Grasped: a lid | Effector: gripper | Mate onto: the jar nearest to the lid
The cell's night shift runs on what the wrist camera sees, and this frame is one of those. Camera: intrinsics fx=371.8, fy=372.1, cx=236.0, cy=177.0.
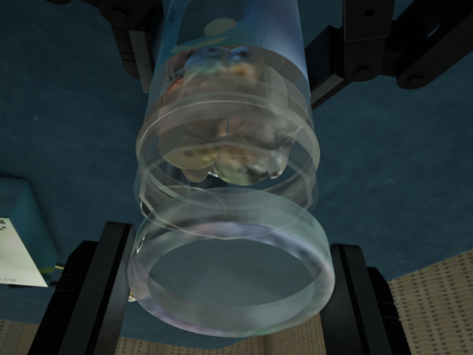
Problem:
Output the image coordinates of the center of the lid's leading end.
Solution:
[231, 257]

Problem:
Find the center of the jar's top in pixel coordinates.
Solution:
[223, 200]

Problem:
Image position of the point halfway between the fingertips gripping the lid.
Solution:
[231, 260]

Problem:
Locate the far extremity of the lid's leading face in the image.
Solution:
[229, 306]

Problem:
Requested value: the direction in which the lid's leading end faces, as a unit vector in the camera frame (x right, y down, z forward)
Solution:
[0.02, -0.66, 0.75]

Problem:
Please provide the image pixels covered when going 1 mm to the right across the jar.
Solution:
3.5

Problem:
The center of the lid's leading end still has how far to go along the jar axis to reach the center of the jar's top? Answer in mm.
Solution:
12 mm

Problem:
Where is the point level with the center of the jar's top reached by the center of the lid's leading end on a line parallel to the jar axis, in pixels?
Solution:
[232, 221]

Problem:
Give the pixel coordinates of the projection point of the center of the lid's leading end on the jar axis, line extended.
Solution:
[222, 238]

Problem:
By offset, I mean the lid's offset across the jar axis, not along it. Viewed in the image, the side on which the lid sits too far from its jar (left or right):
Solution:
Right

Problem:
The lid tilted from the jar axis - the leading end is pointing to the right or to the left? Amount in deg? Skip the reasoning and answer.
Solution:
Right, 1°

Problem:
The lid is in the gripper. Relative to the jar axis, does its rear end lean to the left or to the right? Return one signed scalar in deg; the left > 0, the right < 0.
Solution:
1

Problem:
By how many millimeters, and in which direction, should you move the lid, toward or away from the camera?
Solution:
12 mm toward the camera

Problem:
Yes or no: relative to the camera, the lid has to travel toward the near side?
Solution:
Yes

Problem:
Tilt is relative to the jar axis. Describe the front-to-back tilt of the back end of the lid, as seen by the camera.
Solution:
Leaning toward the camera

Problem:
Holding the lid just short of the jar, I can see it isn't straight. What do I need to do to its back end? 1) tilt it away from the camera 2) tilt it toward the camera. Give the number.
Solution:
1
